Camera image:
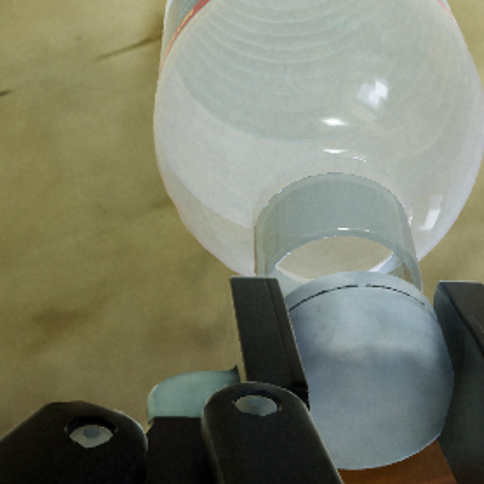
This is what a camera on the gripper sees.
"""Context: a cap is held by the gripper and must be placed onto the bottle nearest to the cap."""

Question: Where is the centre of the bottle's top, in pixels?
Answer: (339, 295)

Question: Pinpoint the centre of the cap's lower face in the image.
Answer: (348, 337)

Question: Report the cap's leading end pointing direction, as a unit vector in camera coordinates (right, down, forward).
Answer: [-0.03, -0.58, 0.81]

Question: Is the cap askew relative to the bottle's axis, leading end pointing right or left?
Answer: Left

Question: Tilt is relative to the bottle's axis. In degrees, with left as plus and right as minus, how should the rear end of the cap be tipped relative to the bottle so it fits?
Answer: +4°

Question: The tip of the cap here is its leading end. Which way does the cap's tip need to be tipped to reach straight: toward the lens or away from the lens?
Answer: Away from the lens, by 2°.

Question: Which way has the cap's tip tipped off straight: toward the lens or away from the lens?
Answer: Toward the lens, by 2°.
